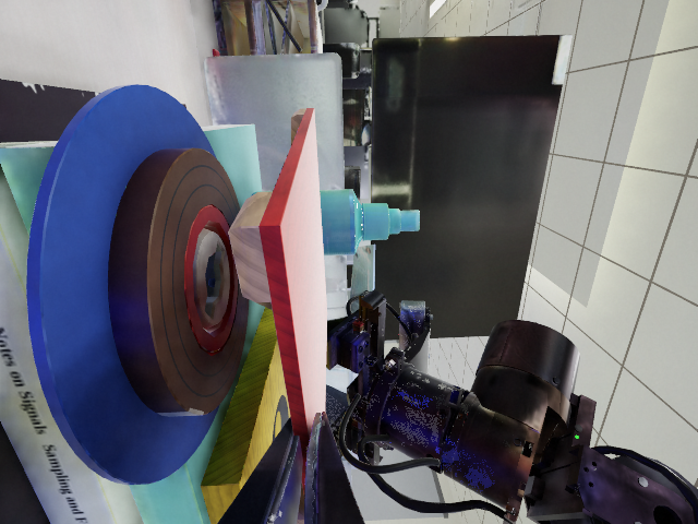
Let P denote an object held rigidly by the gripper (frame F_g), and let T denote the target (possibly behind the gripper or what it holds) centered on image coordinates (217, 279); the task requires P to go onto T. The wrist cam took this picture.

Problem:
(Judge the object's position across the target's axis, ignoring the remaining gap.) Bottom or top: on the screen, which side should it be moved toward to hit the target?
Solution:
top

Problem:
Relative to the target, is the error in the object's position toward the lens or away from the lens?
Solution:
Away from the lens
